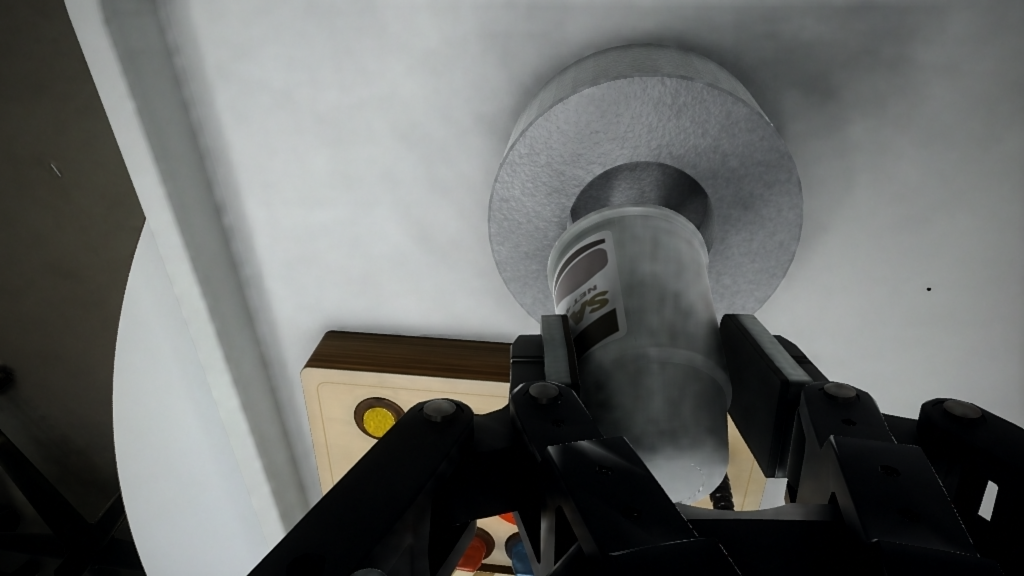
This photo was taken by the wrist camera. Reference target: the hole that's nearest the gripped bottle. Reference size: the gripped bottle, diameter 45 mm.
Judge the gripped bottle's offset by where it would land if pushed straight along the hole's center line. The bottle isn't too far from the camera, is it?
No, it isn't.
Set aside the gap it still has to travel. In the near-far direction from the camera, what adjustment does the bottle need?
Move it farther from the camera.
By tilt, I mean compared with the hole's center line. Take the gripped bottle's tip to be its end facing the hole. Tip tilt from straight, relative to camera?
12° toward the camera.
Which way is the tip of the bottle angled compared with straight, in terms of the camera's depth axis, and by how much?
Toward the camera, 12°
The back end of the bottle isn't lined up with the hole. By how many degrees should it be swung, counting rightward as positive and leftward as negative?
-4°
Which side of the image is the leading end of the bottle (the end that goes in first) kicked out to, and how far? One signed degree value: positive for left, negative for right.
4°
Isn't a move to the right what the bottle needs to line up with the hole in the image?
Yes
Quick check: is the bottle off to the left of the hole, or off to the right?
It's off to the left.
